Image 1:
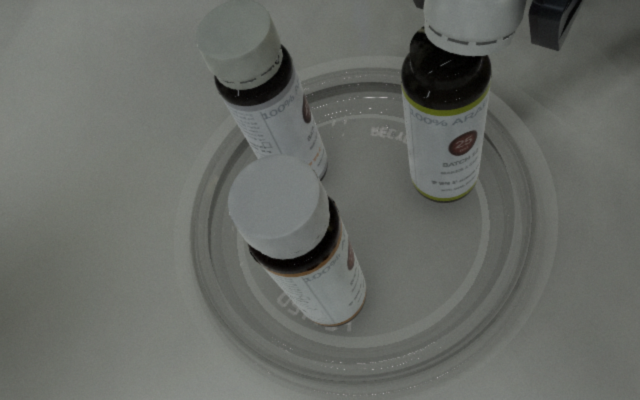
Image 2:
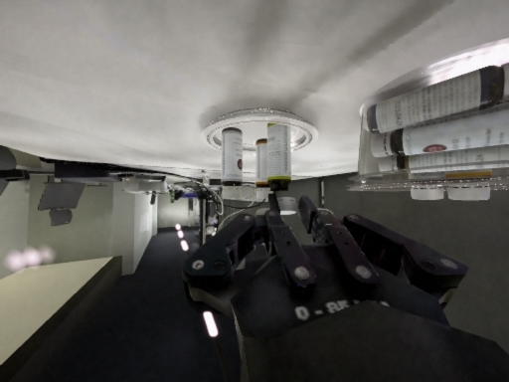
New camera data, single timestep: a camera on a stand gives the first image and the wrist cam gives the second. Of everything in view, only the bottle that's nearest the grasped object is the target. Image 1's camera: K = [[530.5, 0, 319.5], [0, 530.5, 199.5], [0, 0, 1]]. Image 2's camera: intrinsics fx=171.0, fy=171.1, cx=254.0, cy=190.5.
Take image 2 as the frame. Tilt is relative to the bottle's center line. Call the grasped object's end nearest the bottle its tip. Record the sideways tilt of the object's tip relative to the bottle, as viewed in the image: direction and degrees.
Left, 2°
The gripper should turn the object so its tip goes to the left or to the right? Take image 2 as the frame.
So the tip goes to the right.
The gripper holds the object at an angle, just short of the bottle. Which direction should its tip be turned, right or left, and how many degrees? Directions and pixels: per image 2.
Right, 2 degrees
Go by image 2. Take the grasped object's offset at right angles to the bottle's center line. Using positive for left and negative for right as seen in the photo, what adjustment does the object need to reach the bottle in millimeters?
+6 mm
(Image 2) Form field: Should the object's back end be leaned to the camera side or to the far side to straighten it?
The back end should be leaned 16° to the far side.
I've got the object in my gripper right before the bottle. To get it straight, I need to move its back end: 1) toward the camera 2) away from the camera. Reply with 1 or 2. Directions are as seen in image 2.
2
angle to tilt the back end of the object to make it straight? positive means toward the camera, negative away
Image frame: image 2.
-16°
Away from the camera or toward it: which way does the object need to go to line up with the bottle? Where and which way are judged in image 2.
toward
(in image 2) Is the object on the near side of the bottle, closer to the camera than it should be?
No
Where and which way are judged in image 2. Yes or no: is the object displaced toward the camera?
No
